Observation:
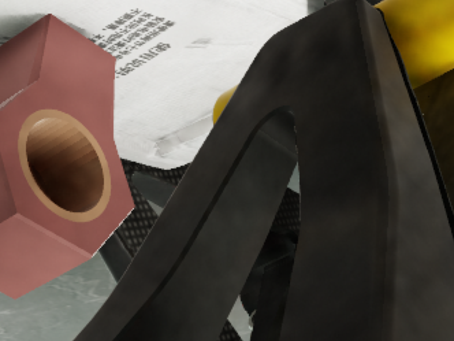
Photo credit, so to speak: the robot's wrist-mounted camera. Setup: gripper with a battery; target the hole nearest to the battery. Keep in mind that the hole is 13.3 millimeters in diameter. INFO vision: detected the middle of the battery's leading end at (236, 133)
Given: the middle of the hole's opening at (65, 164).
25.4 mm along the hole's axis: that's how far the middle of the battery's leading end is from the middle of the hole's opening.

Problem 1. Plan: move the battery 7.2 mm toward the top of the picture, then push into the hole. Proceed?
No. Swing the battery's back end 7° further from the camera, pivoting on its leading end. Then make that move, and push it straight in.

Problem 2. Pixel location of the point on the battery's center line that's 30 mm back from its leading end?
(423, 31)

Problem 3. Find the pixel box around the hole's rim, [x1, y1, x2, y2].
[26, 118, 103, 212]

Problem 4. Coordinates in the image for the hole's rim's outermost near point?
(35, 181)

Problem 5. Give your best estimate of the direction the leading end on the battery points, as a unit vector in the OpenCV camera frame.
[-0.71, 0.42, 0.56]

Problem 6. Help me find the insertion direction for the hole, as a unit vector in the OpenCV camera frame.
[-0.76, 0.46, 0.46]

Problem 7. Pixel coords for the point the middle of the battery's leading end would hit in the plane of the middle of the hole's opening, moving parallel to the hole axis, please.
(92, 214)
